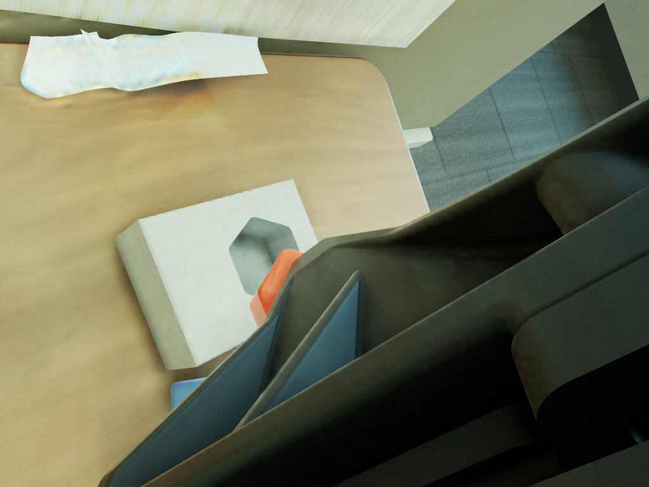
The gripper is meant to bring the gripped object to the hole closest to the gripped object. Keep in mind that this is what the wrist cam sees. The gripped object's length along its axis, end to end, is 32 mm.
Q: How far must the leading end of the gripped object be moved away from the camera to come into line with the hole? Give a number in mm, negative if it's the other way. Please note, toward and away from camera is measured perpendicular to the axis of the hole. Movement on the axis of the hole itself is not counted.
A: 22.1
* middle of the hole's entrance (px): [268, 258]
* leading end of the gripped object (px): [271, 309]
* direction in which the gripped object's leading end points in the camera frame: [-0.67, 0.24, 0.70]
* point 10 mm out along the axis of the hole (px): [284, 252]
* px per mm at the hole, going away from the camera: 2.3
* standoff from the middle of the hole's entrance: 24.9 mm
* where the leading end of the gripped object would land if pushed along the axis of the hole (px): [229, 319]
